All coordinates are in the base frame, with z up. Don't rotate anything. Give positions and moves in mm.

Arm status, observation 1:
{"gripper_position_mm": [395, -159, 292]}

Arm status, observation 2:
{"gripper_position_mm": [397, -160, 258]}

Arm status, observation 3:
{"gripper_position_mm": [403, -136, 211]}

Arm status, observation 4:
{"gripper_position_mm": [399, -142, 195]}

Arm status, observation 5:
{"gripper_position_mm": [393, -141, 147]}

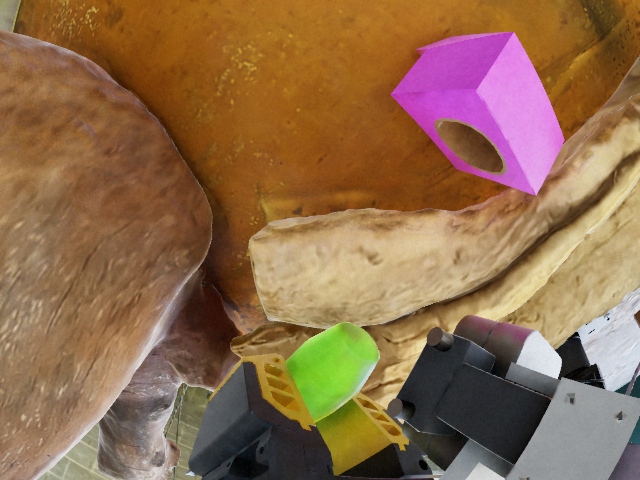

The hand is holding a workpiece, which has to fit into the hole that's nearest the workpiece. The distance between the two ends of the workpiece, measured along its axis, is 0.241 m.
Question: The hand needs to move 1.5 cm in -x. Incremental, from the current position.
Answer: [-15, 0, 0]
